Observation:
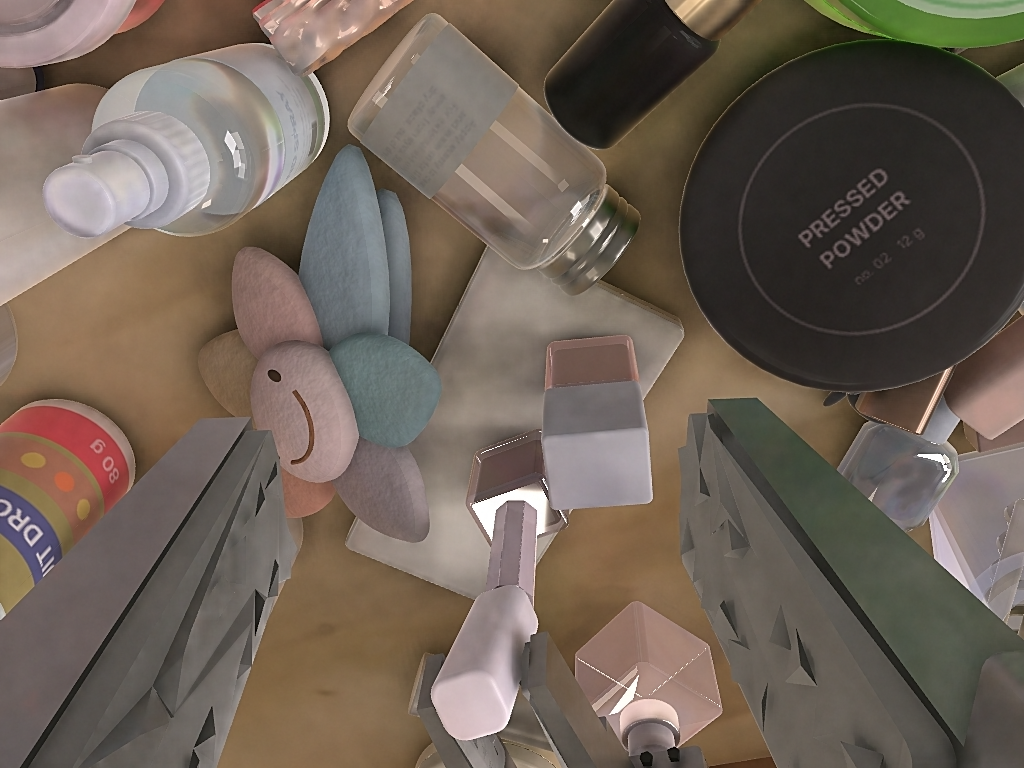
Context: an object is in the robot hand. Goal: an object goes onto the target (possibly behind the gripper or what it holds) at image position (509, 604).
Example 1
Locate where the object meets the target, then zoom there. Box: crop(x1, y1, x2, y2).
crop(350, 468, 650, 768)
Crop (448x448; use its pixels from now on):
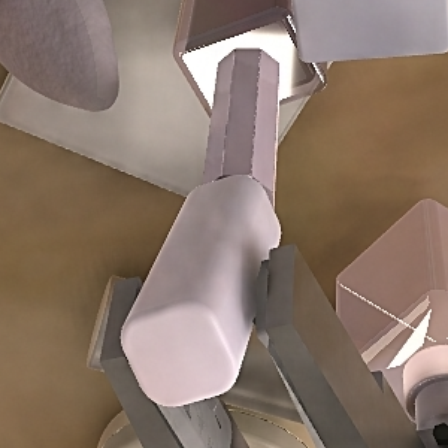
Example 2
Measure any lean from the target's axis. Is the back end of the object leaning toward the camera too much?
Yes
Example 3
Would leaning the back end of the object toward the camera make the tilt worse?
Yes
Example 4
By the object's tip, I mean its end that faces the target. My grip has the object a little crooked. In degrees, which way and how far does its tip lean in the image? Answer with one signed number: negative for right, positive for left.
-8°
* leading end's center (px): (232, 218)
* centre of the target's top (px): (237, 203)
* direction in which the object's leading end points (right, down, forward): [0.18, -0.20, 0.96]
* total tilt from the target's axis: 17 degrees
